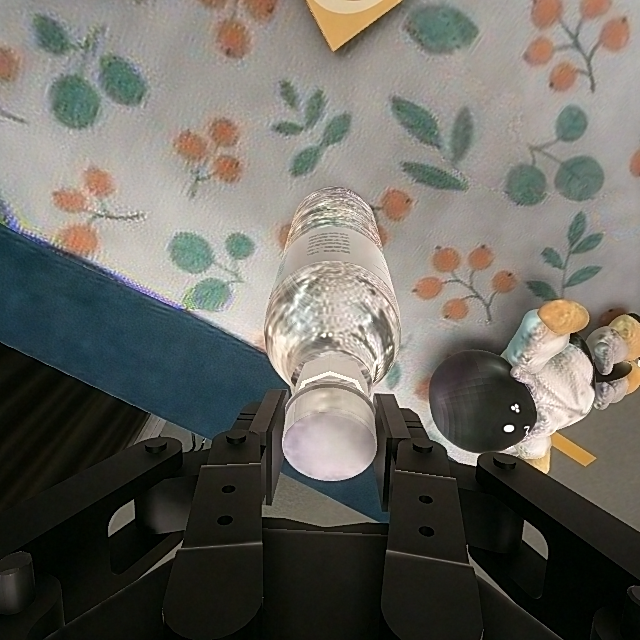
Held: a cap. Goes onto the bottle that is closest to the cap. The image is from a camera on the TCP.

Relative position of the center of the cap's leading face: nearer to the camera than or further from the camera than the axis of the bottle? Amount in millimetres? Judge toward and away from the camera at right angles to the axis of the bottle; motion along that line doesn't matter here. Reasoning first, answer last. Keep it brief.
Leading end at [330, 418], bottle at [330, 402]
Gap along the axis ≈ 3.7 mm
Pushed straight on, it lands at [330, 411]
Its miss has a component of 8.8 px further from the camera
Scale that way ≈ 2.29 px/mm
Offset = 8.8 / 2.29 = 3.8 mm
Answer: 3.8 mm further

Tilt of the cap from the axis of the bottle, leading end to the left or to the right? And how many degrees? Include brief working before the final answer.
Leading end at [330, 418]
10 mm back along its center line: [329, 439]
If it were straight, that would be at [329, 439]
The difference has a component of 0.3 px to the left
At about 3.14 px/mm, that's 0.3 / 3.14 = 0.1 mm
Its rear end leans asin(0.1 / 10) = 1° that way, so its leading end points to the right
Answer: 1° right
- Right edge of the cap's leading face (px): [376, 420]
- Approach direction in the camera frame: [0.03, -0.47, 0.88]
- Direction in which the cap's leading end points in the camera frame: [0.04, -0.47, 0.88]
